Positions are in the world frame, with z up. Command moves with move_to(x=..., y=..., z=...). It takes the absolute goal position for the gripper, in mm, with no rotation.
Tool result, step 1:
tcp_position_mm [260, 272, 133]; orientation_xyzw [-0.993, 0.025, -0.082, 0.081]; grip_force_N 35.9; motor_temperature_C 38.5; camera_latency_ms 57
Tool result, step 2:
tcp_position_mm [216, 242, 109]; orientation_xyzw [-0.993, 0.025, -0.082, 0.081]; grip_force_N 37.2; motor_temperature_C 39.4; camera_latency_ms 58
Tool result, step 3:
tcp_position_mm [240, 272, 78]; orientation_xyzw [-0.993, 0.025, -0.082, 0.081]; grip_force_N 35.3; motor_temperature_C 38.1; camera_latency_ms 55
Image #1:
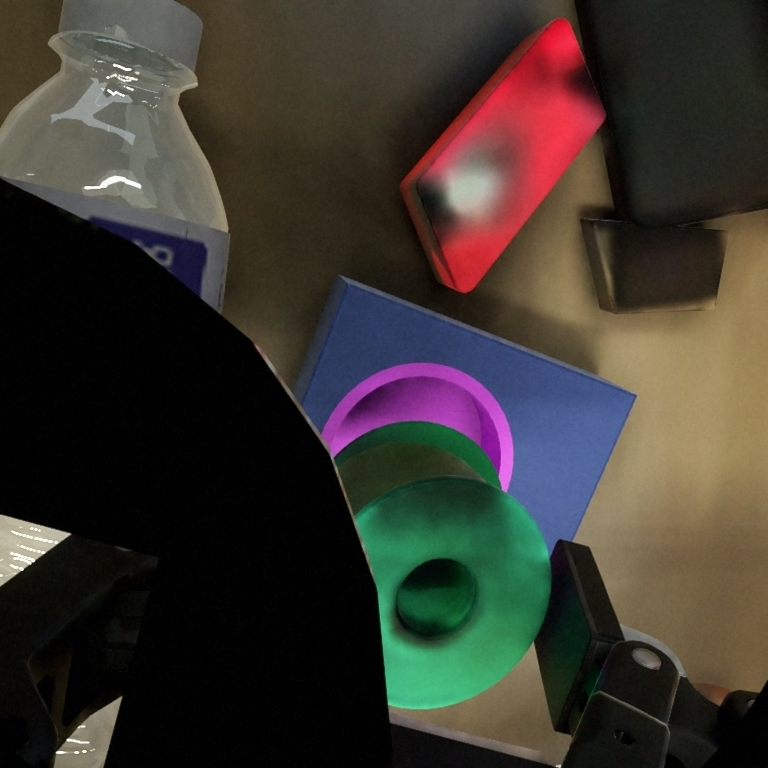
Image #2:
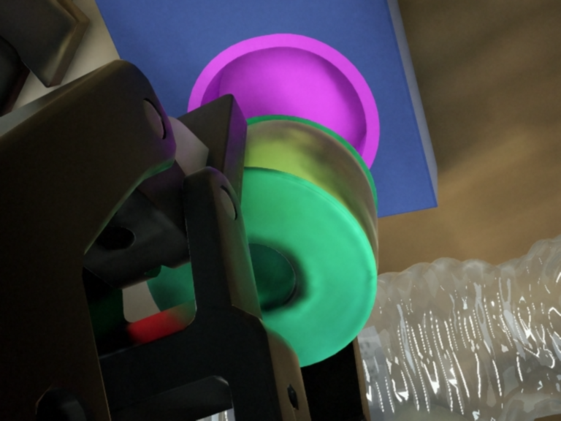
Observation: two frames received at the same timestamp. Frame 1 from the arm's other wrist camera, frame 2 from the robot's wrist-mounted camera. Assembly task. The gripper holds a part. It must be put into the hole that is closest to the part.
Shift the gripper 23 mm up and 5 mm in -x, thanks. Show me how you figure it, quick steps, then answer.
Now at [240, 272, 78]
Move by [-5, 0, 23]
x: 240 - 5 = 235
y: 272 + 0 = 272
z: 78 + 23 = 101
Answer: move_to(x=235, y=272, z=101)
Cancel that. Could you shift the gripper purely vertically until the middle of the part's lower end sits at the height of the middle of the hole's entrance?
move_to(x=240, y=272, z=42)
